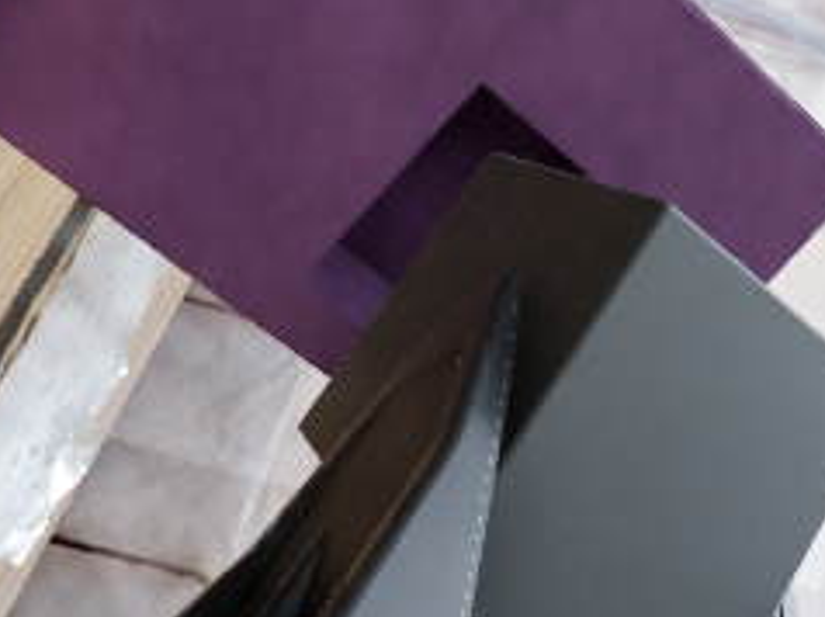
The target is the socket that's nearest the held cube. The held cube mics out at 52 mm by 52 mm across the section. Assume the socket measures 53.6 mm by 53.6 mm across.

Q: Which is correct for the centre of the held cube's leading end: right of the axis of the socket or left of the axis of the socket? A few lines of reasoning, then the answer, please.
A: Leading end at (513, 359), socket at (493, 267)
Gap along the axis ≈ 33.4 mm
Pushed straight in, it lands at (508, 287)
Its miss has a component of 13.8 px right
Scale that way ≈ 4.98 px/mm
Offset = 13.8 / 4.98 = 2.8 mm
Answer: Right
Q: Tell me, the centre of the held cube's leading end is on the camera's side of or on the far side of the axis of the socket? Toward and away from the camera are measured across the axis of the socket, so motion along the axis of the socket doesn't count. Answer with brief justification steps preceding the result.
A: Leading end at (513, 359), socket at (493, 267)
Gap along the axis ≈ 33.4 mm
Pushed straight in, it lands at (508, 287)
Its miss has a component of 21.2 px away from the camera
Scale that way ≈ 4.65 px/mm
Offset = 21.2 / 4.65 = 4.6 mm
Answer: Far side
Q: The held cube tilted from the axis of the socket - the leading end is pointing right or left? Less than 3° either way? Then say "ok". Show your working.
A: Leading end at (513, 359)
50 mm back along its center line: (681, 475)
If it were straight, that would be at (526, 541)
The difference has a component of 161.0 px right
At about 7.99 px/mm, that's 161.0 / 7.99 = 20.2 mm
Its rear end leans asin(20.2 / 50) = 24° that way, so its leading end points left
Answer: Left
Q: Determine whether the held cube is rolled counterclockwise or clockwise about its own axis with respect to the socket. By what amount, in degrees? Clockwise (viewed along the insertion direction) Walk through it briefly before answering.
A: Across its leading end, its midline runs from (423, 496) to (596, 233)
Matched to the socket, that would run from (419, 494) to (599, 235)
So it's rolled about 2° counterclockwise
Answer: 2° counterclockwise
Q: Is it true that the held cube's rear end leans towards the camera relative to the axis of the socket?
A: Yes
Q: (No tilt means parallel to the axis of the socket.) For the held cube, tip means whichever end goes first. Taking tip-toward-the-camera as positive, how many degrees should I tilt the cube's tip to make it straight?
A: 5 degrees
